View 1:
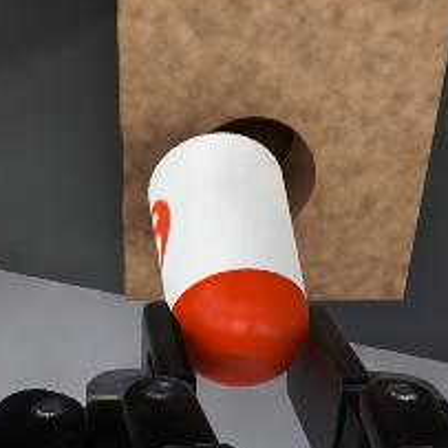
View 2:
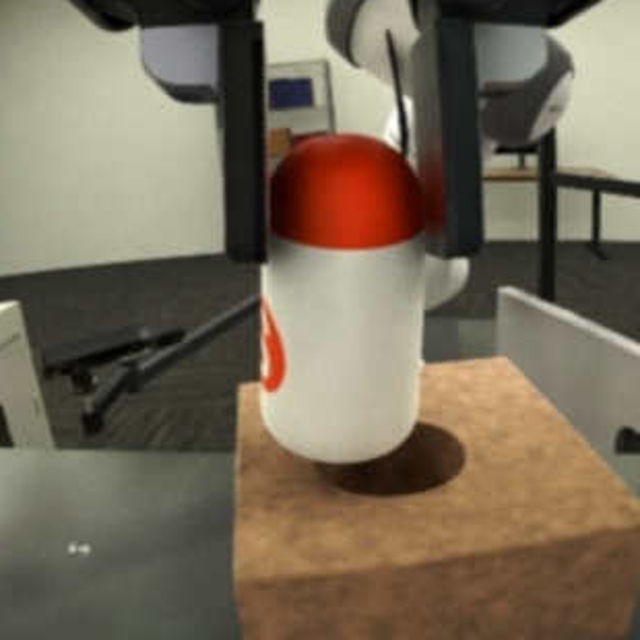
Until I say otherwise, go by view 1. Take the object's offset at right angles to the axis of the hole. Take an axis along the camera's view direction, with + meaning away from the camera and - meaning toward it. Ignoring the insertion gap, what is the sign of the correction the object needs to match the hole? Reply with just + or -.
+
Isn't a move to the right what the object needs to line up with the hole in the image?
Yes
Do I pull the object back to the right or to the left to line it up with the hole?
right
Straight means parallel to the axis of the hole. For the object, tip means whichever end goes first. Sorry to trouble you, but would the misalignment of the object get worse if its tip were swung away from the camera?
No
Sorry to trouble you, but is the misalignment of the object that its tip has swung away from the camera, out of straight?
No
